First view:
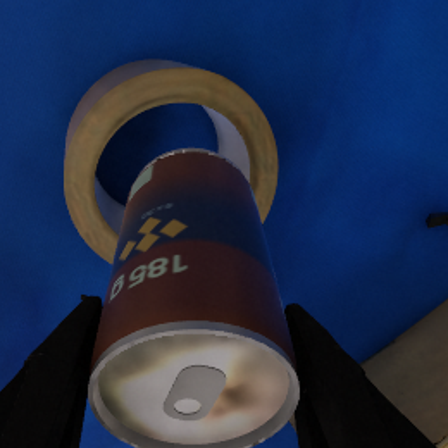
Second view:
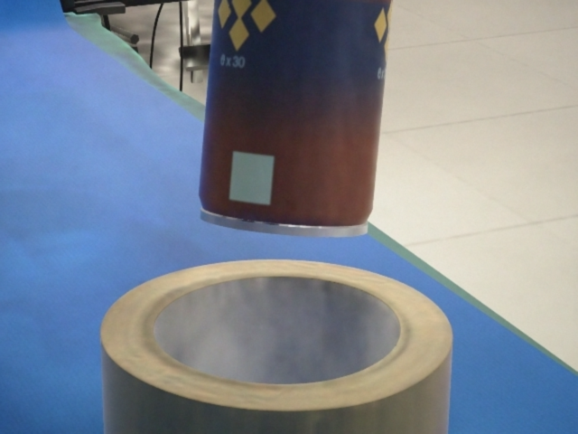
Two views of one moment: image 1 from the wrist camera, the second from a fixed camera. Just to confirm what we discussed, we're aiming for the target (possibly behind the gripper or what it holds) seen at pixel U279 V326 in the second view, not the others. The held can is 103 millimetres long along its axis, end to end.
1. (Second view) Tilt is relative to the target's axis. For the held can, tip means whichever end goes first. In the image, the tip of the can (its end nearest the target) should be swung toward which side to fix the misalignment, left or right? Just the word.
right
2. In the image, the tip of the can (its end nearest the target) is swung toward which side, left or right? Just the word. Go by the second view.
left
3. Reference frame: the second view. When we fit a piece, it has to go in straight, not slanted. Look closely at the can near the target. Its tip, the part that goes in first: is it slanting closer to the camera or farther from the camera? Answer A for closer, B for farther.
A
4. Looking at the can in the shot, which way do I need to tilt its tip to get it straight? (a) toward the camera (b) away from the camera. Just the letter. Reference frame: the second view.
b
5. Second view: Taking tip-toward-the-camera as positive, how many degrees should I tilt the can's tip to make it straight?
-15 degrees
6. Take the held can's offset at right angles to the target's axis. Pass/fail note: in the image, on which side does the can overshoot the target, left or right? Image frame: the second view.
Right
